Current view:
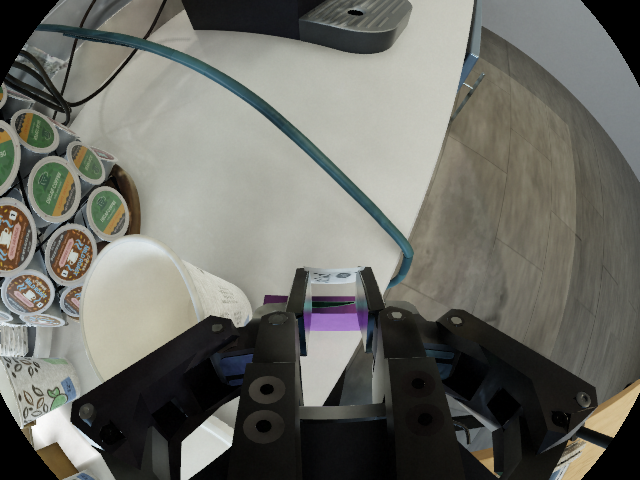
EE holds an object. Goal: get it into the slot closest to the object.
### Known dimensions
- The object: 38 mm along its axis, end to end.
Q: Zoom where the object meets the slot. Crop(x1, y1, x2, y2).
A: crop(270, 180, 400, 310)
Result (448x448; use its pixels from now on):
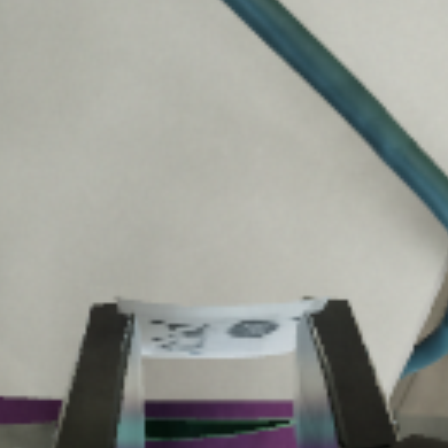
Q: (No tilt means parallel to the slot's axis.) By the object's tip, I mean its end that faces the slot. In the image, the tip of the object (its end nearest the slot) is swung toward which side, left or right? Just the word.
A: left
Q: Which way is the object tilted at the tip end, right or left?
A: Left
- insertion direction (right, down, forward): [0.02, 0.70, 0.71]
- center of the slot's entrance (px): (205, 430)
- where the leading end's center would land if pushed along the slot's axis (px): (211, 369)
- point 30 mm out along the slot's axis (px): (208, 320)
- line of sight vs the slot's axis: 29°
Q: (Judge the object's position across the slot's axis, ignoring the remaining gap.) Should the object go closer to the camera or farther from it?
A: Closer
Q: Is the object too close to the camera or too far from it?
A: Too far
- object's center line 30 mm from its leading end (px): (220, 316)
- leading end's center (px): (212, 355)
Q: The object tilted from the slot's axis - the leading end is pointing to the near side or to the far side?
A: far side
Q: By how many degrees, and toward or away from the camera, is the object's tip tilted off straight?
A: 24 degrees, away from the camera.
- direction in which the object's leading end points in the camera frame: [0.01, 0.34, 0.94]
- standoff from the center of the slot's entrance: 4.2 mm
